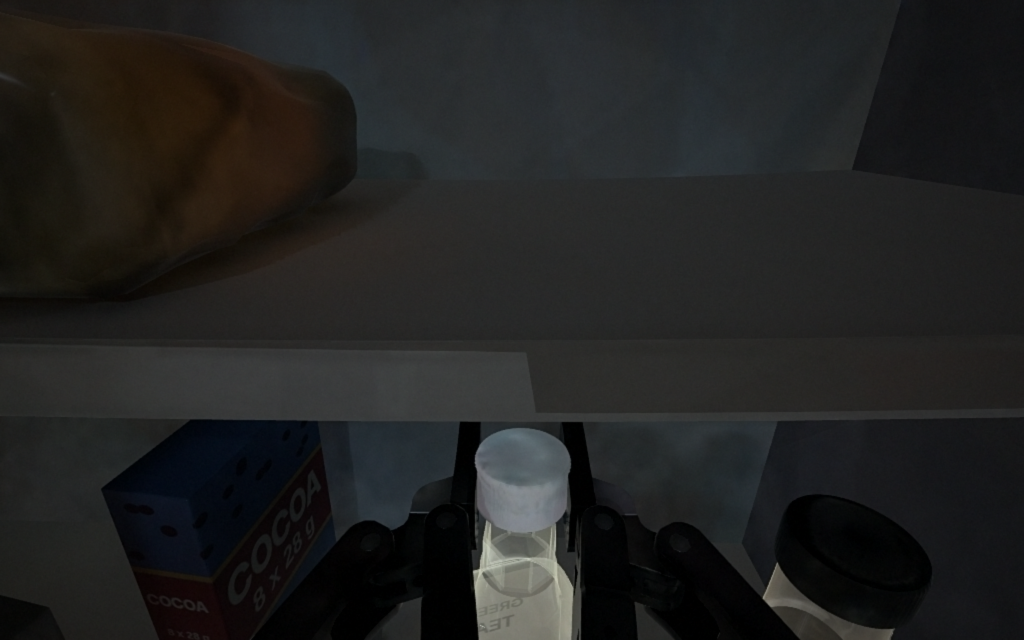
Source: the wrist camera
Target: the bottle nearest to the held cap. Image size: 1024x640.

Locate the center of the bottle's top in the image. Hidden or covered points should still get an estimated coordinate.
[520, 531]
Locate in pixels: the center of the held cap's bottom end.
[521, 496]
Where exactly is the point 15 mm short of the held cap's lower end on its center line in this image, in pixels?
[522, 458]
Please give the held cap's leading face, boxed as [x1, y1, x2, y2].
[474, 466, 567, 532]
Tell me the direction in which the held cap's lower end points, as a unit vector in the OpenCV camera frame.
[-0.02, 0.93, 0.36]
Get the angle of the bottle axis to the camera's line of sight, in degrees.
44°
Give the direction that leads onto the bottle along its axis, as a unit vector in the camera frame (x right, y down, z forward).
[-0.04, 0.92, 0.38]
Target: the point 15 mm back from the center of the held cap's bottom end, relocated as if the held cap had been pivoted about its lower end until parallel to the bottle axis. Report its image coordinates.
[523, 459]
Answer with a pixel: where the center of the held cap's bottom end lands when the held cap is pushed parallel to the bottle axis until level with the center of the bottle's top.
[519, 521]
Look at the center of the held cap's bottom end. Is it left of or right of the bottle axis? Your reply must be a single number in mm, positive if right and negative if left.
-0.3
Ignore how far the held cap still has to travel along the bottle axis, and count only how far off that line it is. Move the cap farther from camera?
No
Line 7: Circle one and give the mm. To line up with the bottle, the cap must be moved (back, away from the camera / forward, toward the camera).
Forward, toward the camera, 4.2 mm
